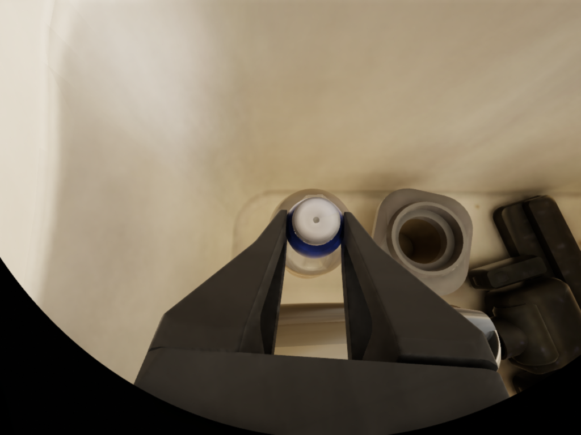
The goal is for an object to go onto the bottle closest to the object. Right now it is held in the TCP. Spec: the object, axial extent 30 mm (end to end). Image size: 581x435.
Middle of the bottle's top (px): [315, 213]
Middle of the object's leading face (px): [314, 230]
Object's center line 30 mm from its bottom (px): [316, 219]
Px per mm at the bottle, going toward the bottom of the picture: 2.0
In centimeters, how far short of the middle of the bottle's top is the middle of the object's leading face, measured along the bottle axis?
Unclear when looking along the axis: about 0.10 to 1.60 cm. A look from the side would settle it.
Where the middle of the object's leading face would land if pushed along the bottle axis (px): [313, 232]
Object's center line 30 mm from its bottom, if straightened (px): [318, 217]
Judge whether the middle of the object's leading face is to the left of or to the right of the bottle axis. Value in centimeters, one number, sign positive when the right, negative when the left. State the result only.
-0.12
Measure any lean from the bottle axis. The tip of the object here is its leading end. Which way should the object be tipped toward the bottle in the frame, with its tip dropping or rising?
dropping
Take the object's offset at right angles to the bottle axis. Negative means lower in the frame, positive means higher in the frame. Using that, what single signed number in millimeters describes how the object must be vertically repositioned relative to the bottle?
+9.4 mm
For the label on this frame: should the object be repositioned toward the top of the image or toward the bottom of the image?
Top
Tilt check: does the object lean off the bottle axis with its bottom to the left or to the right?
Right
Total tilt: 2°
